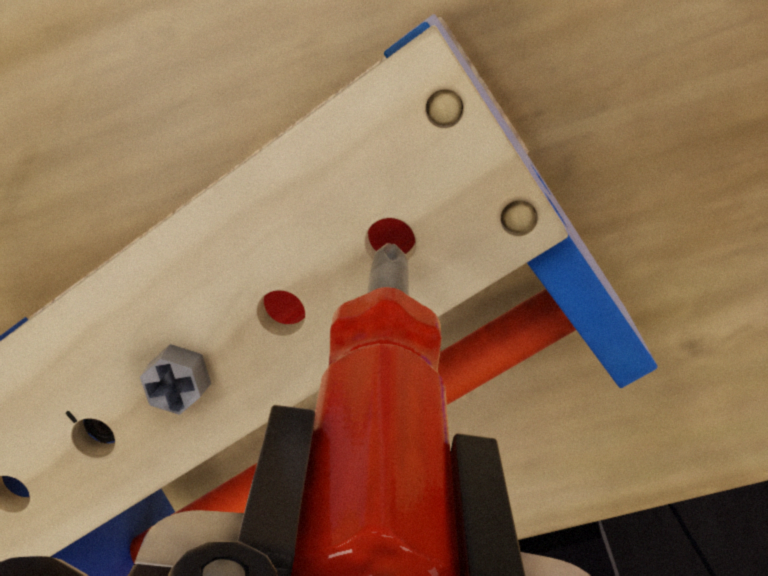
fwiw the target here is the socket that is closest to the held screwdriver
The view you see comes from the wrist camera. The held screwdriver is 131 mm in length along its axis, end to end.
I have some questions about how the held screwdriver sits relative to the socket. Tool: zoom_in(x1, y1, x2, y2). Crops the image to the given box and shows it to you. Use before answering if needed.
zoom_in(330, 190, 450, 310)
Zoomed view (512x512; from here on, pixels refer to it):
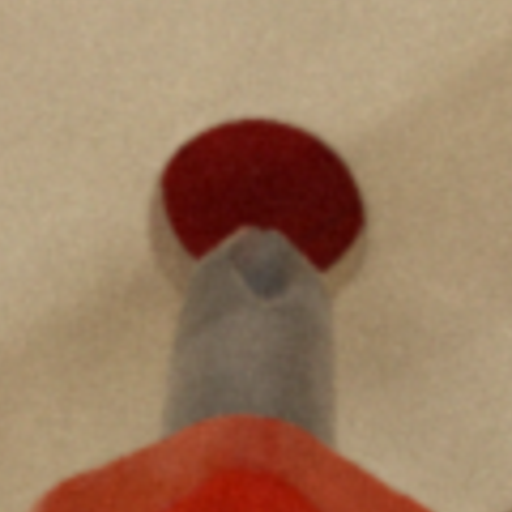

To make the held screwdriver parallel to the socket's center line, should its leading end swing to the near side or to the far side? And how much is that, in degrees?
far side, 4 degrees

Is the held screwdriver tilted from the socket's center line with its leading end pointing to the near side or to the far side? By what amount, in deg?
near side, 4 degrees
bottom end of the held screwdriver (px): (257, 253)
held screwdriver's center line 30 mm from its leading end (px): (246, 447)
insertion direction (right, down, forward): [0.08, -0.34, 0.94]

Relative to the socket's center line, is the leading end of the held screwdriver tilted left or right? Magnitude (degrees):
left, 4 degrees

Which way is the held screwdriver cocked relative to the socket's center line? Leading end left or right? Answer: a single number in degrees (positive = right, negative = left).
-4
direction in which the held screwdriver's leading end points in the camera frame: [0.03, -0.41, 0.91]
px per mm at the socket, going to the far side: 14.0

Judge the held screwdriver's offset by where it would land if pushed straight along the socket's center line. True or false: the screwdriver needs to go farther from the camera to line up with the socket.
True

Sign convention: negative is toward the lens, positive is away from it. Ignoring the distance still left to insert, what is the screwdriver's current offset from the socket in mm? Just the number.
-1.1
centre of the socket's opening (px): (256, 225)
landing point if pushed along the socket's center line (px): (267, 213)
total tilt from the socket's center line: 6 degrees
